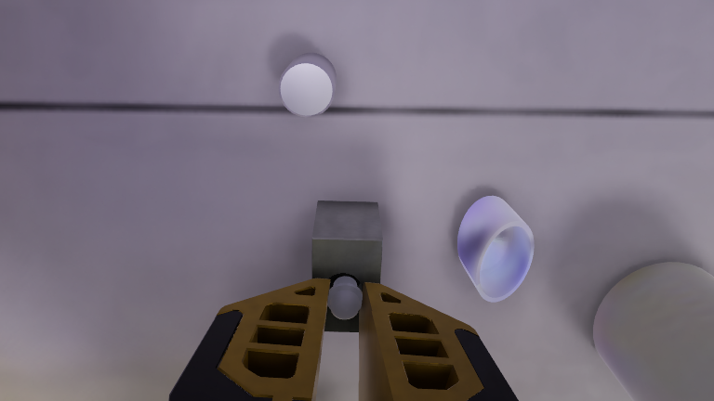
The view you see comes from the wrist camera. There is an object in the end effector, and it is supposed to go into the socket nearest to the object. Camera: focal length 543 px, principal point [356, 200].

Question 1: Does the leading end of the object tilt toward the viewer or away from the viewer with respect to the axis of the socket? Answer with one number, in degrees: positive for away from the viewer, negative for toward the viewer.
-6

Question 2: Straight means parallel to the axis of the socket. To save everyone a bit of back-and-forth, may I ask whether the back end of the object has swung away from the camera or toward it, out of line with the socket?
Away

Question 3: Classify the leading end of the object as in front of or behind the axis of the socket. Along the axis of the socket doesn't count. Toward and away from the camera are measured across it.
in front

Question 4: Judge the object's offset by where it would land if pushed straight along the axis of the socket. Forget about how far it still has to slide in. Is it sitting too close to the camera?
Yes

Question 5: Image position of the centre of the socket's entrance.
[343, 289]

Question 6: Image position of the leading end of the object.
[345, 286]

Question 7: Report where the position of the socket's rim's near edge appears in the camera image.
[343, 273]

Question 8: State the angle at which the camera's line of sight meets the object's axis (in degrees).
36°

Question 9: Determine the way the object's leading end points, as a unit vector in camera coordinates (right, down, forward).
[-0.01, -0.45, 0.89]

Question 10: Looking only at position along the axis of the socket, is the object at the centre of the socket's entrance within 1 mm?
yes

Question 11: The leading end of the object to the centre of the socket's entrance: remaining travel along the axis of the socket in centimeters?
0.06 cm

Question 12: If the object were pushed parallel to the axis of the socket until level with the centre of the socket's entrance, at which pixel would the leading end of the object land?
[345, 285]

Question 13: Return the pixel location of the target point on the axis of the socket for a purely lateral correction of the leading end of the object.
[342, 290]
